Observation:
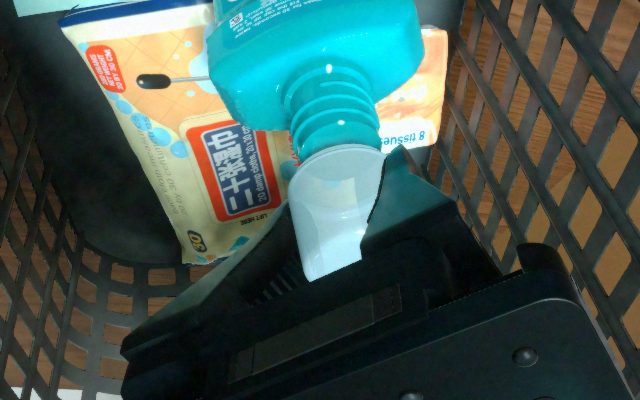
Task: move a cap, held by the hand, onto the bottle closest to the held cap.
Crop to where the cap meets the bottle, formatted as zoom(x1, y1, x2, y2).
zoom(200, 90, 430, 320)
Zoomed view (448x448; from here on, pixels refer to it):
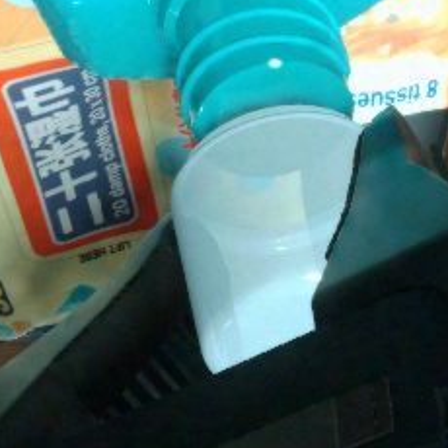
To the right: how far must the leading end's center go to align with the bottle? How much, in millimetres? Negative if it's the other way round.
2
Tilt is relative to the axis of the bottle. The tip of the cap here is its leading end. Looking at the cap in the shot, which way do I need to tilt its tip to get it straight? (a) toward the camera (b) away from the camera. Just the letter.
b
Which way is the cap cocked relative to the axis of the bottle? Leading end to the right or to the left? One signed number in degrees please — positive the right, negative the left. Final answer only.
0
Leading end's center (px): [276, 170]
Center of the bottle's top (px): [275, 126]
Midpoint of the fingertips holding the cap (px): [291, 198]
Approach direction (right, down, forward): [-0.16, -0.75, 0.64]
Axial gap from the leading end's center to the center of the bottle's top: 9 mm
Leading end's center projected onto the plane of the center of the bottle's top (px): [266, 129]
